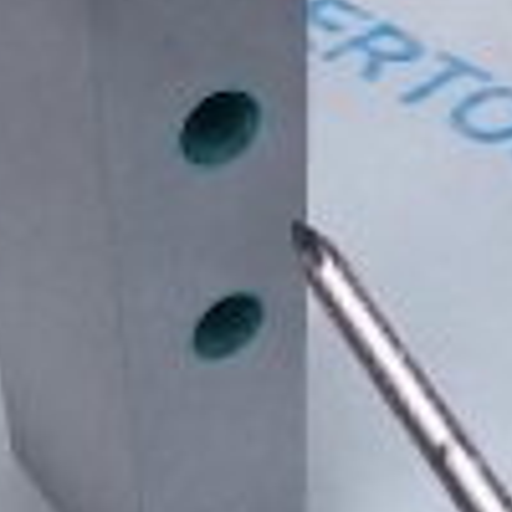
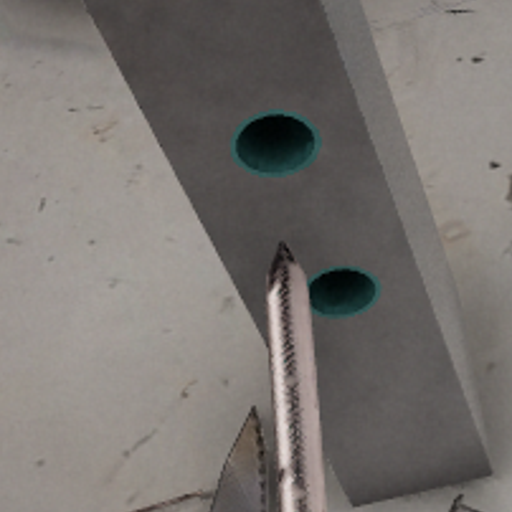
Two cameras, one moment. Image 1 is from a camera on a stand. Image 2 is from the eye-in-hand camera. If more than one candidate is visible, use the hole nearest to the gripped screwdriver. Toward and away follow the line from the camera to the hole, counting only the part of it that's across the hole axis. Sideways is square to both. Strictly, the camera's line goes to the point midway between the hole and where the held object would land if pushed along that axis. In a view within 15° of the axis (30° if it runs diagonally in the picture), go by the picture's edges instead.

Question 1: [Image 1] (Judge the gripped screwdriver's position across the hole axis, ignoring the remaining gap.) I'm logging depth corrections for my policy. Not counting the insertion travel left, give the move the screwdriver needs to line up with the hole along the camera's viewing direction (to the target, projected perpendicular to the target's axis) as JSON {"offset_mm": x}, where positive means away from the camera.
{"offset_mm": -1.3}
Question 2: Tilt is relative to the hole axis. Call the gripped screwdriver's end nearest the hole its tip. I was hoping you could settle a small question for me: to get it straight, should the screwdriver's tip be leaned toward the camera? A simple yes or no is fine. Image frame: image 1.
No
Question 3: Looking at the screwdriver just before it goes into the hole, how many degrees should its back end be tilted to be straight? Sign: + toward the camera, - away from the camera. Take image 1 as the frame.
+8°
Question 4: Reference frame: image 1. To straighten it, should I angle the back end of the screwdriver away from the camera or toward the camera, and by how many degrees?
Toward the camera, 8 degrees
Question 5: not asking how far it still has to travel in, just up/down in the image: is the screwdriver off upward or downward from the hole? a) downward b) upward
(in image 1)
a
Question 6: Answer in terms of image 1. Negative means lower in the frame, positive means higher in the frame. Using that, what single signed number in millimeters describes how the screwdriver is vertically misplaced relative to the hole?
-1.6 mm
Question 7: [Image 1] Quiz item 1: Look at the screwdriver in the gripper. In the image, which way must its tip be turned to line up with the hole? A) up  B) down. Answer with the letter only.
B
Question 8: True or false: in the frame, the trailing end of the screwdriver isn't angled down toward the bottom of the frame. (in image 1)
False
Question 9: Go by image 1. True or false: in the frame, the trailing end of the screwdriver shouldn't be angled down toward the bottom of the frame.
True
